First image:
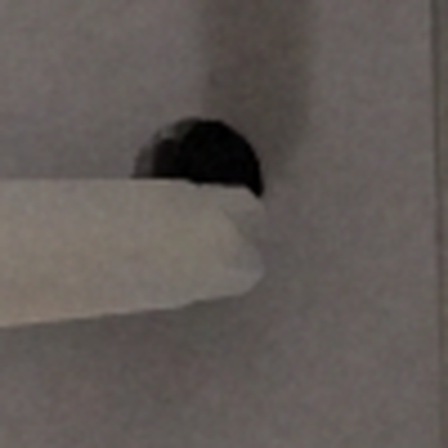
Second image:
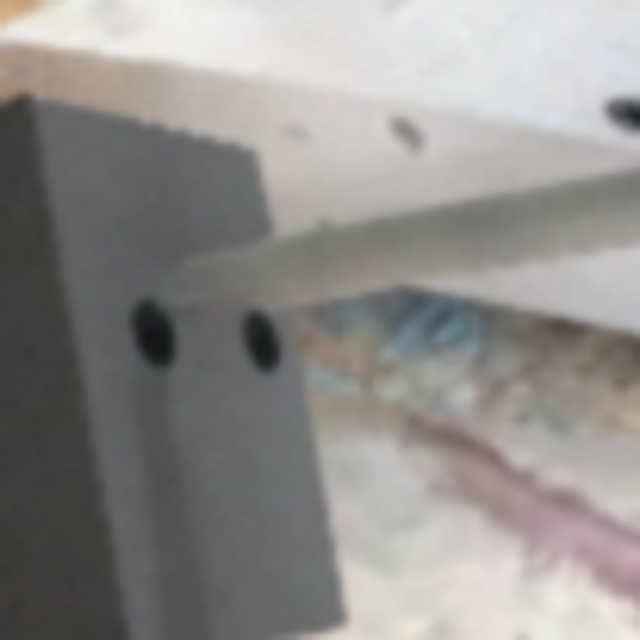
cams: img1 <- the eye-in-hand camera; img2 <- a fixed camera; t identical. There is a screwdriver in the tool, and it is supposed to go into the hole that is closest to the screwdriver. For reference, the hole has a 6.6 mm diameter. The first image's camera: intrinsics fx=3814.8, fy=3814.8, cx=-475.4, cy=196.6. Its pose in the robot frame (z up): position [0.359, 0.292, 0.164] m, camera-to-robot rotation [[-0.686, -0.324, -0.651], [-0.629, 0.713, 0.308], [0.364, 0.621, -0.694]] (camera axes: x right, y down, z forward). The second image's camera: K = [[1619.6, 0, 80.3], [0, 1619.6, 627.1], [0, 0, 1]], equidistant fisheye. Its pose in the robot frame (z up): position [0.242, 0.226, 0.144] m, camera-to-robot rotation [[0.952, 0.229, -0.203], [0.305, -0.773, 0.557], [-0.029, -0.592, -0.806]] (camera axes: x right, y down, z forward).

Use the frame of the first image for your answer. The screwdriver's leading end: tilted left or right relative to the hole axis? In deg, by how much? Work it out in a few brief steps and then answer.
Leading end at (236, 238)
20 mm back along its center line: (104, 246)
If it were straight, that would be at (149, 278)
The difference has a component of 46.6 px left
At about 22.39 px/mm, that's 46.6 / 22.39 = 2.1 mm
Its back end leans asin(2.1 / 20) = 6° that way, so its leading end points right
Answer: right, 6°
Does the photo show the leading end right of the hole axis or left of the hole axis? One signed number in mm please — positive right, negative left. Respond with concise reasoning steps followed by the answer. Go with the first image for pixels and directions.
Leading end at (236, 238), hole at (197, 183)
Gap along the axis ≈ 2.6 mm
Pushed straight in, it lands at (247, 234)
Its miss has a component of 50.9 px right
Scale that way ≈ 20.09 px/mm
Offset = 50.9 / 20.09 = 2.5 mm
Answer: 2.5
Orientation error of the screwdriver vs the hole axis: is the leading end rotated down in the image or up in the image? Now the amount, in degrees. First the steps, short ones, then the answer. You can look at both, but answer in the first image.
Leading end at (236, 238)
20 mm back along its center line: (104, 246)
If it were straight, that would be at (149, 278)
The difference has a component of 30.1 px up in the image
At about 22.53 px/mm, that's 30.1 / 22.53 = 1.3 mm
Its back end leans asin(1.3 / 20) = 4° that way, so its leading end points down in the image
Answer: down, 4°
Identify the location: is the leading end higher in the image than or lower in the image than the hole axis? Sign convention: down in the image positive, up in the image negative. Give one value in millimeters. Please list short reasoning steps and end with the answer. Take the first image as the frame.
Leading end at (236, 238), hole at (197, 183)
Gap along the axis ≈ 2.6 mm
Pushed straight in, it lands at (247, 234)
Its miss has a component of 48.9 px down in the image
Scale that way ≈ 20.06 px/mm
Offset = 48.9 / 20.06 = 2.4 mm
Answer: 2.4
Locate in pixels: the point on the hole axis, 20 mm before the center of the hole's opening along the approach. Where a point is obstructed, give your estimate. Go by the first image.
(106, 216)
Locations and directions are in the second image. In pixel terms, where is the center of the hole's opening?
(154, 334)
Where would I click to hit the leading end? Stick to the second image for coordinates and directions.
(157, 297)
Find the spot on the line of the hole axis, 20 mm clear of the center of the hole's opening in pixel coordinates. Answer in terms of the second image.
(346, 276)
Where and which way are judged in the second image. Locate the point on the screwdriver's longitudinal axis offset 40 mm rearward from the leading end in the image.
(598, 214)
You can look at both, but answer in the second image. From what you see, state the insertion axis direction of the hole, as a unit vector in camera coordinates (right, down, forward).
[-0.77, 0.14, 0.62]
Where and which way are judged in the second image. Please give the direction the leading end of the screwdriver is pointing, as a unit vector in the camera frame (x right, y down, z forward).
[-0.84, 0.08, 0.53]
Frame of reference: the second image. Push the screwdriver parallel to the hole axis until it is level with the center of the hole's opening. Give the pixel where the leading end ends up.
(133, 305)
